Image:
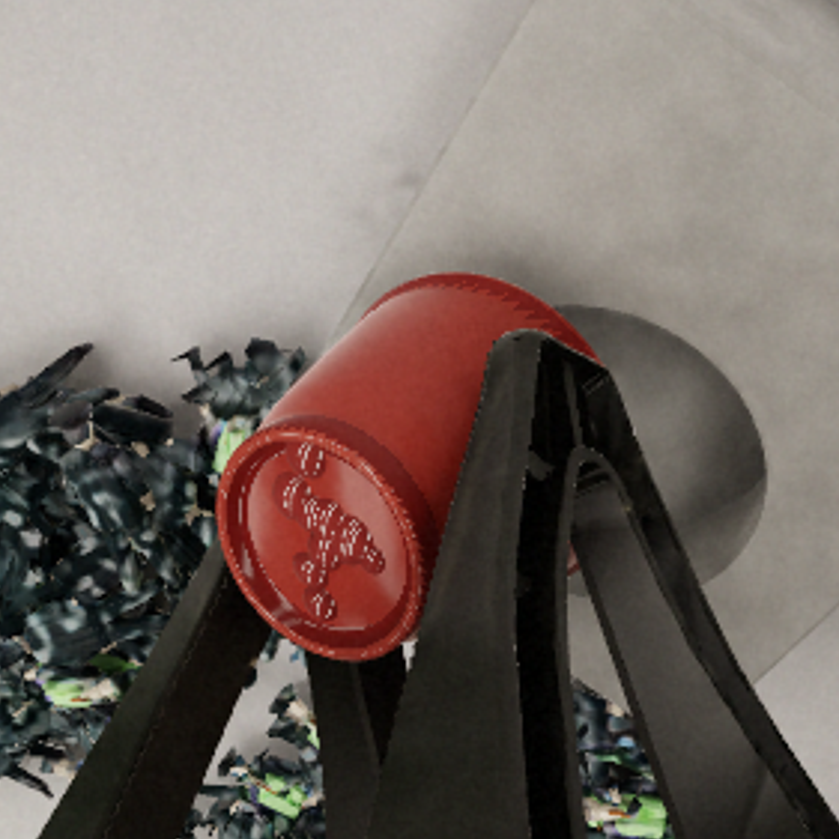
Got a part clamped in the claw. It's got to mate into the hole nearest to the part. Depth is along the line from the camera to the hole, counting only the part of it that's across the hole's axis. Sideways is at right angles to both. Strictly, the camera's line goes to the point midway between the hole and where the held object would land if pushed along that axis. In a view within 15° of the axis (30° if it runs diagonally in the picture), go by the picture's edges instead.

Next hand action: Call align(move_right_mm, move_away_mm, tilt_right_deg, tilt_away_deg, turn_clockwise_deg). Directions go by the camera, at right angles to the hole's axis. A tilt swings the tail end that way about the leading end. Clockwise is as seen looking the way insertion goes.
align(13.5, 2.9, 12, 2, 0)
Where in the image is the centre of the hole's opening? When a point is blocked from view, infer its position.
(594, 462)
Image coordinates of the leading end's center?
(480, 433)
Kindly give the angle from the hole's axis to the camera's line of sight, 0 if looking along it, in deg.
35
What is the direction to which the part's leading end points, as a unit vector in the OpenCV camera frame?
[0.47, -0.32, 0.82]
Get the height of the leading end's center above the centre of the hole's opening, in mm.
11.0
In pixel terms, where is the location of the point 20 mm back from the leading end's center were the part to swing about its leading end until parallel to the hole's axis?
(413, 528)
